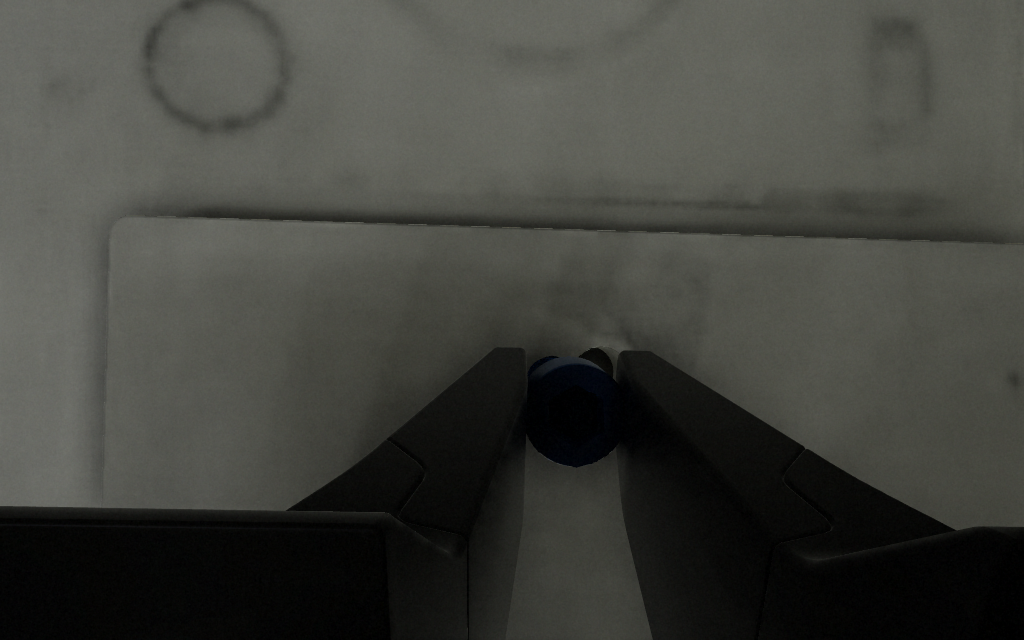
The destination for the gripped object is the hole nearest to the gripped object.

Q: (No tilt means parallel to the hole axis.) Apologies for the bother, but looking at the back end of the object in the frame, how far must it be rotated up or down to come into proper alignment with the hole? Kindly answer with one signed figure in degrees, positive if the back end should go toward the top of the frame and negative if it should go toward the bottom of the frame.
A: +5°
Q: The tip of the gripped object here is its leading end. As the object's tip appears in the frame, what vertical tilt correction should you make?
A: Tip tilted down
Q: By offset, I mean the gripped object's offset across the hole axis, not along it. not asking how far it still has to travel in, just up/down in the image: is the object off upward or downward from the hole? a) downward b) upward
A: a
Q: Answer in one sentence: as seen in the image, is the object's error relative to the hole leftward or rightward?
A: Its error is leftward.
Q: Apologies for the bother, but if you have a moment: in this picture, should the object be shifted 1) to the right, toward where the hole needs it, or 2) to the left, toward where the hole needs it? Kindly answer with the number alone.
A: 1
